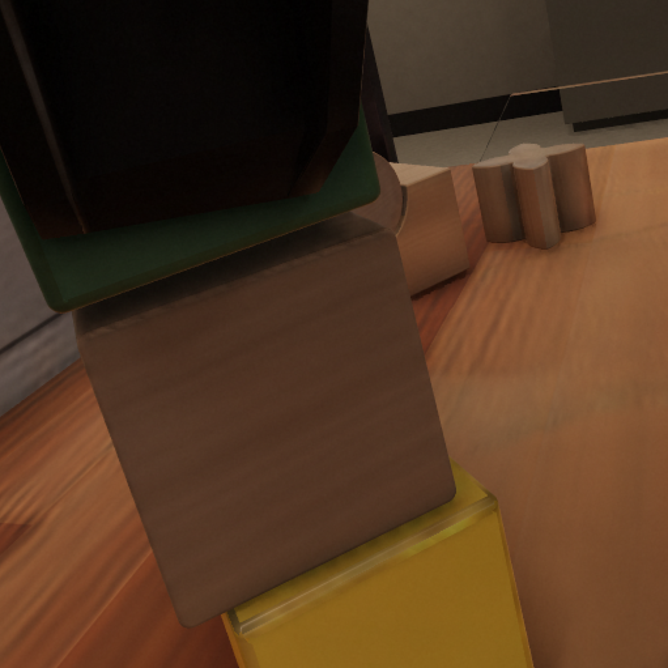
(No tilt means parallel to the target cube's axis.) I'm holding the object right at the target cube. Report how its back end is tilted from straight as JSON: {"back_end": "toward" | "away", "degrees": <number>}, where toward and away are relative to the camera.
{"back_end": "toward", "degrees": 7}
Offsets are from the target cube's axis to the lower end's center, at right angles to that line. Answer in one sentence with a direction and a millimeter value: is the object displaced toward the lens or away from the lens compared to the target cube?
It is displaced 2.0 mm toward the lens.
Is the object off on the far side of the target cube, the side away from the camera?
No
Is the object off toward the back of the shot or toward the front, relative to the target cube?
Toward the front
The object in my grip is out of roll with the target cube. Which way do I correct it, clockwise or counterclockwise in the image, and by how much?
Counterclockwise, by 2°.
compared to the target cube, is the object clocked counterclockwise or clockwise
clockwise
